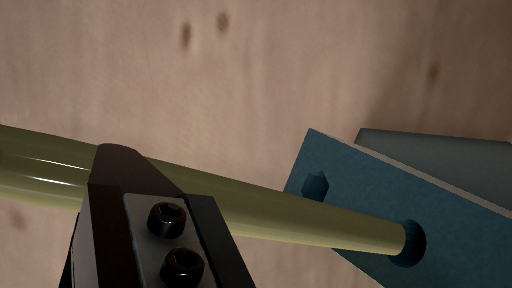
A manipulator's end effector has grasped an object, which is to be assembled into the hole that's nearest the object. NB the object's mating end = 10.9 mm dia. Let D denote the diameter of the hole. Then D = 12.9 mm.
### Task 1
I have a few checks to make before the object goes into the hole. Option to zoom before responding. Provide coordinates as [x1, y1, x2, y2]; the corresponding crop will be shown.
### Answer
[290, 78, 500, 288]
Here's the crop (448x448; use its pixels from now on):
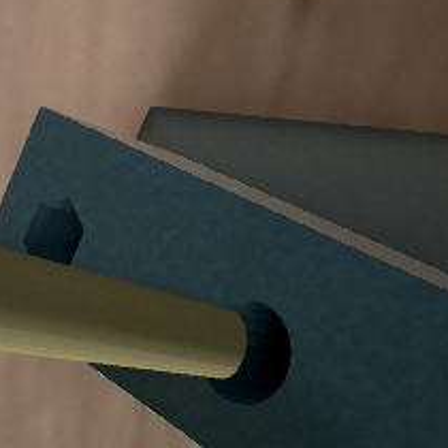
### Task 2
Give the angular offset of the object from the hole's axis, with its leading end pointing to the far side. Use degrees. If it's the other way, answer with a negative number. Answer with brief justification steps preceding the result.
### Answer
Leading end at x=224, y=343
20 mm back along its center line: x=83, y=315
If it were straight, that would be at x=119, y=323
The difference has a component of 43.3 px to the far side
At about 6.55 px/mm, that's 43.3 / 6.55 = 6.6 mm
Its tail end leans asin(6.6 / 20) = 19° that way, so its leading end points to the near side
Answer: -19
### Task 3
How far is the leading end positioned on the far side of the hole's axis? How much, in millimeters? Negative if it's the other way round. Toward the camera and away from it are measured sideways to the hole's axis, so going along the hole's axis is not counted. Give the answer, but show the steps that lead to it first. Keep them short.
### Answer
Leading end at x=224, y=343, hole at x=244, y=351
Gap along the axis ≈ 1.6 mm
Pushed straight in, it lands at x=232, y=345
Its miss has a component of 12.9 px to the far side
Scale that way ≈ 6.93 px/mm
Offset = 12.9 / 6.93 = 1.9 mm
Answer: 1.9
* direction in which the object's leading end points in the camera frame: [0.92, 0.22, 0.31]
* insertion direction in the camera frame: [0.76, 0.23, 0.60]
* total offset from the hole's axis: 1.9 mm
